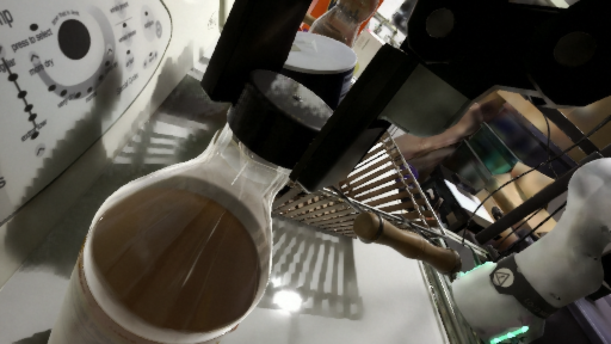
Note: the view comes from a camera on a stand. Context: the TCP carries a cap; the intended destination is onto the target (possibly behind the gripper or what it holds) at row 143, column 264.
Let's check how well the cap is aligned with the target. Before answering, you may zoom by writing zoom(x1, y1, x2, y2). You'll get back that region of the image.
zoom(190, 70, 340, 220)
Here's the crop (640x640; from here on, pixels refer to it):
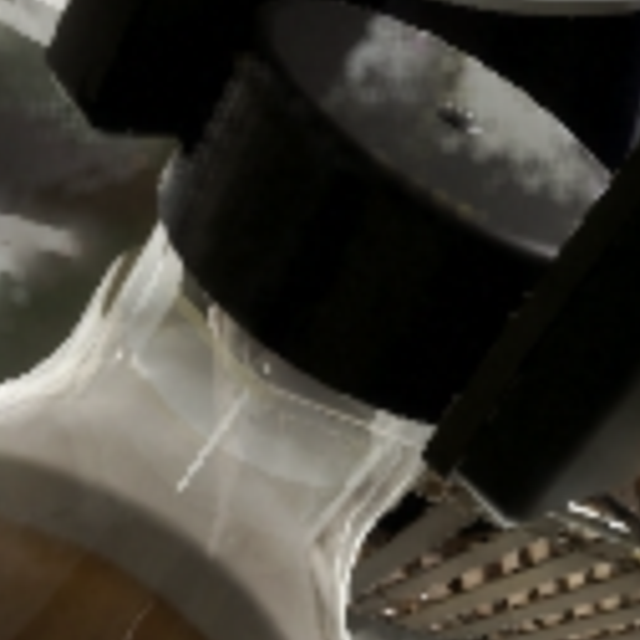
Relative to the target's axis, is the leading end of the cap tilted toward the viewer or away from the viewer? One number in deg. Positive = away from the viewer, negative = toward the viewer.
-2
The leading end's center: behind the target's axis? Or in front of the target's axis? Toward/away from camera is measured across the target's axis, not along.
Behind
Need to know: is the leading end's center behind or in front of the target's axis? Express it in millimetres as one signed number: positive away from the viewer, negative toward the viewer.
1.7
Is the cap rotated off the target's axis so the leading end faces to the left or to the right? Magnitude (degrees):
4° right
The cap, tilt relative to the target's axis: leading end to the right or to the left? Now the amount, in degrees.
4° right
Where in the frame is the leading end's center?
(364, 281)
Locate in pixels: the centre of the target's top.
(320, 313)
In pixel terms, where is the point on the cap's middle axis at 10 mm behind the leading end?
(435, 164)
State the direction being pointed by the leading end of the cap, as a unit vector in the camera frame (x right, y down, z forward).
[-0.51, 0.71, 0.49]
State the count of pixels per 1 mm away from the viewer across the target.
7.5
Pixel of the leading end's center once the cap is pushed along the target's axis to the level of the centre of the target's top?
(341, 313)
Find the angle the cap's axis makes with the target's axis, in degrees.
5
